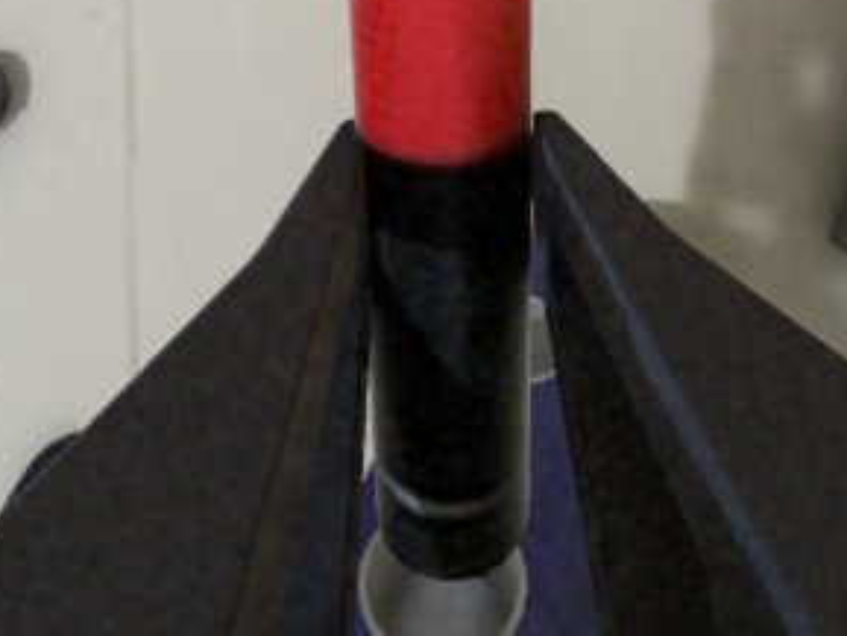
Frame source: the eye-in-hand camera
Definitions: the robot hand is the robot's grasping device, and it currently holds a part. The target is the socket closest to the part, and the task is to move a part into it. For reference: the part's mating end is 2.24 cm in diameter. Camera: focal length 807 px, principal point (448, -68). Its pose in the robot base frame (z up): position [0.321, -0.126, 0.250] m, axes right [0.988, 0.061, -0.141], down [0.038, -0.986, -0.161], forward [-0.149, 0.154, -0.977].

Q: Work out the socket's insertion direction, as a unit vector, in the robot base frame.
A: [0.00, -0.91, -0.41]
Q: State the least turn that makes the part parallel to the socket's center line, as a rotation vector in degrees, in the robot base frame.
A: [0, 0, -1]
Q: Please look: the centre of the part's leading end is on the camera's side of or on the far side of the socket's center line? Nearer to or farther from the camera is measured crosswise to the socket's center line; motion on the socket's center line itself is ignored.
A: Camera's side
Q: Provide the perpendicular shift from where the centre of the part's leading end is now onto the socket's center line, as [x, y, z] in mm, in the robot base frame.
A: [-1.9, 0.7, -1.5]
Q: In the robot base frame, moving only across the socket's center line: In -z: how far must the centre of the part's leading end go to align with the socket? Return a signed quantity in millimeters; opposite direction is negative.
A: 1.5
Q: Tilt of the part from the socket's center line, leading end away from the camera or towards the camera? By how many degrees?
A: 1° towards
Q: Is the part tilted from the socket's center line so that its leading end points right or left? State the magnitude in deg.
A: 1° right
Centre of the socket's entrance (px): (442, 575)
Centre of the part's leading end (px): (452, 512)
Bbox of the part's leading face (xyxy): [378, 447, 526, 589]
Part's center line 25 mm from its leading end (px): (448, 373)
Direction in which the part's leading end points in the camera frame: [0.02, 0.97, 0.26]
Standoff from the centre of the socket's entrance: 15.1 mm
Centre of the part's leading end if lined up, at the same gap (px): (441, 500)
